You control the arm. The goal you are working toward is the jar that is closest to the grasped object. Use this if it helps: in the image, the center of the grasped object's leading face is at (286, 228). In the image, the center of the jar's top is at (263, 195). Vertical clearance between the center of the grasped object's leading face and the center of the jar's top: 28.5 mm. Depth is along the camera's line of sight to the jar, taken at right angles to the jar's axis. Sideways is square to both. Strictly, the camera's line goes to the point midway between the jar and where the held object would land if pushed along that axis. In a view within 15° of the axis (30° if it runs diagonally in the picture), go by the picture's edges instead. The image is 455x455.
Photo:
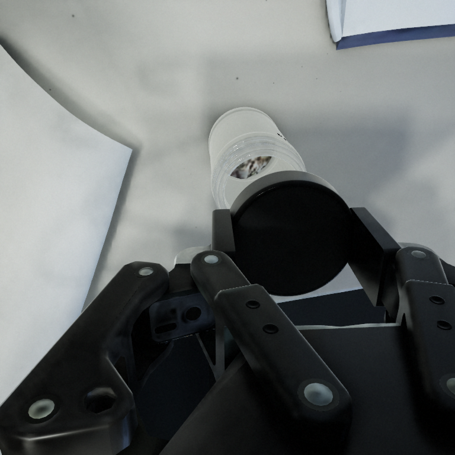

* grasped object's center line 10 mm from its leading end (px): (290, 239)
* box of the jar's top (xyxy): [217, 149, 309, 236]
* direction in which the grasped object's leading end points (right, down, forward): [-0.05, -0.42, 0.91]
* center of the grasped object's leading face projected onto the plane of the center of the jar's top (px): (275, 202)
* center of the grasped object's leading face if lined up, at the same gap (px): (273, 220)
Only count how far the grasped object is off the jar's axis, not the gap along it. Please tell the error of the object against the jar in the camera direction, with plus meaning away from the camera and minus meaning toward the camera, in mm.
+6 mm
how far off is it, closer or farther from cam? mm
farther, 6 mm
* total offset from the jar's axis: 7 mm
